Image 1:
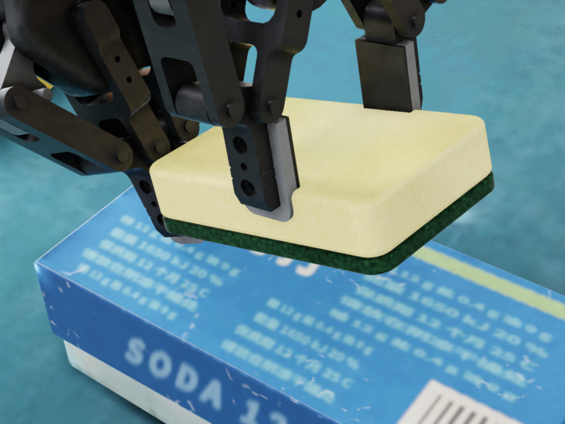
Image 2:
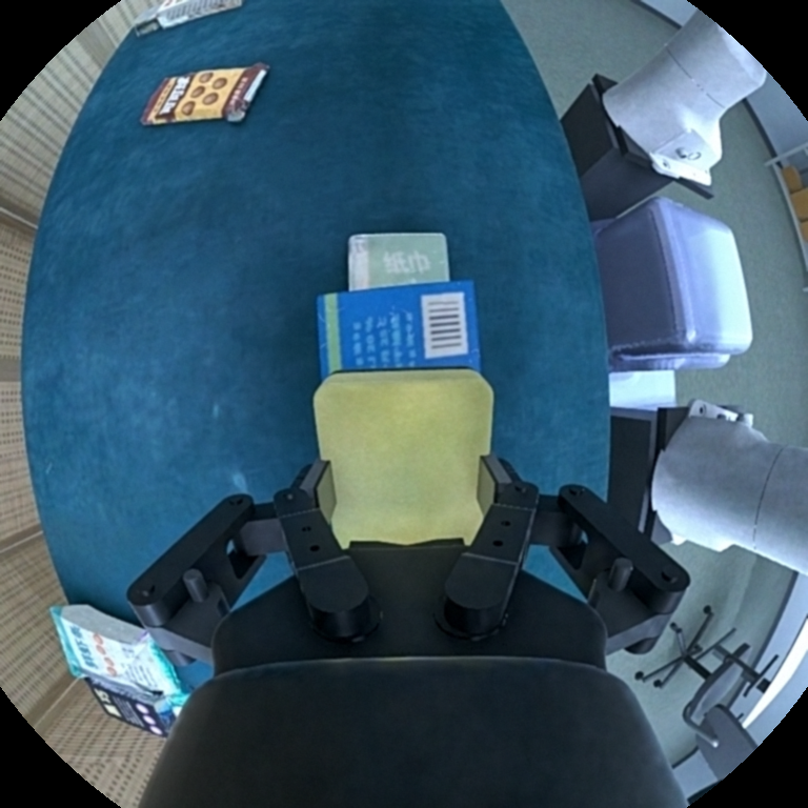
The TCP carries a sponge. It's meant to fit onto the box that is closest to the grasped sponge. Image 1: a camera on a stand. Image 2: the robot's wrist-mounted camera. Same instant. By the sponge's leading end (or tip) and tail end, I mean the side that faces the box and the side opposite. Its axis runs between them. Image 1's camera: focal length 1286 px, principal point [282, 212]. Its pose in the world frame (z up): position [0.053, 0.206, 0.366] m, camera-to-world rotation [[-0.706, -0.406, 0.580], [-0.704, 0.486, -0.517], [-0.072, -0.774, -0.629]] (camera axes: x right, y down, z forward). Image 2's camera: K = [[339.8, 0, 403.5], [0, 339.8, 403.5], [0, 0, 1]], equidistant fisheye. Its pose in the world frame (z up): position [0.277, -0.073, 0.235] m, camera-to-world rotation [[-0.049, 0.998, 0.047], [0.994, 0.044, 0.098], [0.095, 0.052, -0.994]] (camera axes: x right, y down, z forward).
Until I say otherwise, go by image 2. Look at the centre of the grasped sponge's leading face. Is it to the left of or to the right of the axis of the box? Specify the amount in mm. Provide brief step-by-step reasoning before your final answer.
Leading end at [405, 472], box at [409, 456]
Gap along the axis ≈ 38.3 mm
Pushed straight on, it lands at [399, 456]
Its miss has a component of 10.3 px left
Scale that way ≈ 1.58 px/mm
Offset = 10.3 / 1.58 = 6.5 mm
Final answer: left, 6.5 mm
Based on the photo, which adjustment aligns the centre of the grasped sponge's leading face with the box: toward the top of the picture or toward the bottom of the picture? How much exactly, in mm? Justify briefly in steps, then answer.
Leading end at [405, 472], box at [409, 456]
Gap along the axis ≈ 38.3 mm
Pushed straight on, it lands at [399, 456]
Its miss has a component of 0.1 px toward the bottom of the picture
Scale that way ≈ 1.55 px/mm
Offset = 0.1 / 1.55 = 0.1 mm
Final answer: up, 0.1 mm
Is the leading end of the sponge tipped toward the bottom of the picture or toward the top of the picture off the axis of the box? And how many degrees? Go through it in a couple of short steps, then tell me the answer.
Leading end at [405, 472]
20 mm back along its center line: [406, 493]
If it were straight, that would be at [410, 482]
The difference has a component of 11.1 px toward the bottom of the picture
At about 2.04 px/mm, that's 11.1 / 2.04 = 5.4 mm
Its tail end leans asin(5.4 / 20) = 16° that way, so its leading end points toward the top of the picture
Final answer: up, 16 deg
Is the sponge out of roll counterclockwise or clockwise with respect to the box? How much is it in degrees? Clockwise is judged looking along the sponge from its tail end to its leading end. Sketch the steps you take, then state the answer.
Across its leading end, its midline runs from [336, 473] to [475, 468]
Matched to the box, that would run from [336, 475] to [475, 466]
So it's rolled about 2° clockwise
Final answer: clockwise, 2 deg
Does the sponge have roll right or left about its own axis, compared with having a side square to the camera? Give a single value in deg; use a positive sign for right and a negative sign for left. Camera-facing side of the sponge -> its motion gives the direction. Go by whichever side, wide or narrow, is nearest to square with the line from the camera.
0
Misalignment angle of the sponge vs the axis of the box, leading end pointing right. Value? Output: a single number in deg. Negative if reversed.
5
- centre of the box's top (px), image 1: [319, 293]
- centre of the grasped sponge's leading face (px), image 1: [325, 208]
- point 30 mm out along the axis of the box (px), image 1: [315, 234]
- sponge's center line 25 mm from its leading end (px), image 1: [311, 147]
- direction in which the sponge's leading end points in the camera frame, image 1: [0.22, 0.89, 0.41]
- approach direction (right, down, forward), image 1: [0.07, 0.77, 0.63]
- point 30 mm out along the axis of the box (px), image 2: [416, 467]
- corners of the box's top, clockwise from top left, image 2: [315, 287], [473, 279], [487, 590], [351, 608]
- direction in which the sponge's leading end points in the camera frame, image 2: [-0.01, -0.32, 0.95]
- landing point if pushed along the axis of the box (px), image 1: [330, 284]
